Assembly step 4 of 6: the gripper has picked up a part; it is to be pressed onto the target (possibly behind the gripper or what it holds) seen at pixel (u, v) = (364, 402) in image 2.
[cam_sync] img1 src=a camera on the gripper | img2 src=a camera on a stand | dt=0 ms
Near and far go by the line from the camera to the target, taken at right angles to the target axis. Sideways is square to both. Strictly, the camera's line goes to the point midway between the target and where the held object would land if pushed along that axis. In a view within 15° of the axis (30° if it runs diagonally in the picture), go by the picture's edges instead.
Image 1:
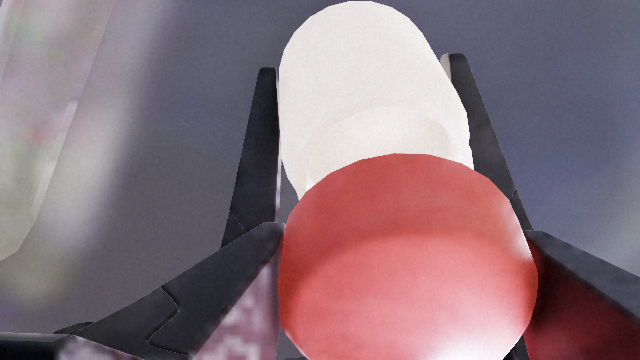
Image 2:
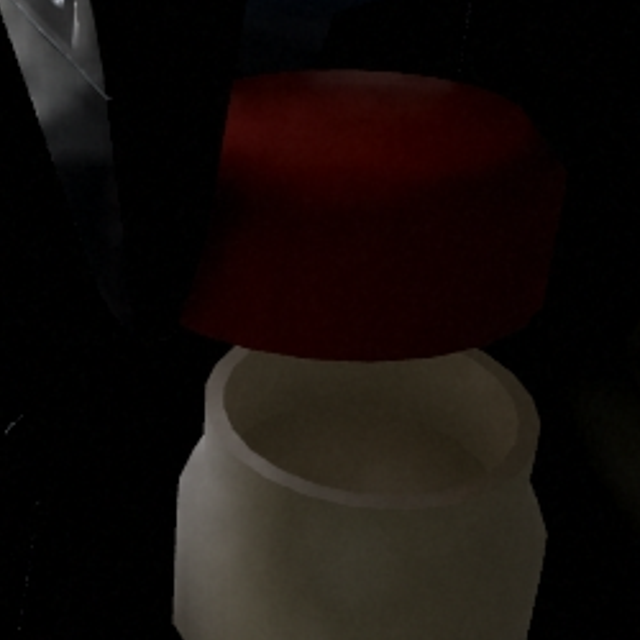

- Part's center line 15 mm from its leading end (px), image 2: [338, 133]
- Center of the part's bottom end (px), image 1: [399, 254]
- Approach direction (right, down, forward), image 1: [-0.04, -0.48, 0.88]
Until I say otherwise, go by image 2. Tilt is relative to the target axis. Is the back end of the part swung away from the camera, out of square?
Yes
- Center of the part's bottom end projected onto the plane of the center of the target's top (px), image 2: [316, 370]
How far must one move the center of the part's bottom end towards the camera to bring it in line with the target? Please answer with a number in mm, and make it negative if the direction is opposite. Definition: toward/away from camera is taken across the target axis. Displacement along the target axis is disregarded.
5
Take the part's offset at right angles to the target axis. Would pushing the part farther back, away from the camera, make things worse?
Yes
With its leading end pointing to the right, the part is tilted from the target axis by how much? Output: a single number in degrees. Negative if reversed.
0
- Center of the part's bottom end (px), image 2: [324, 267]
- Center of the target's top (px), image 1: [384, 180]
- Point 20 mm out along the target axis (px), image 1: [401, 240]
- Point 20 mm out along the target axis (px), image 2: [383, 243]
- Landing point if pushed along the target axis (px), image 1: [388, 213]
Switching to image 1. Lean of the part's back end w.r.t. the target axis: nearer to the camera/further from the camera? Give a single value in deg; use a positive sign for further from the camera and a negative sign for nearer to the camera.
4
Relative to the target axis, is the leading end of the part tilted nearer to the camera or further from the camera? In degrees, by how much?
Nearer, 4°
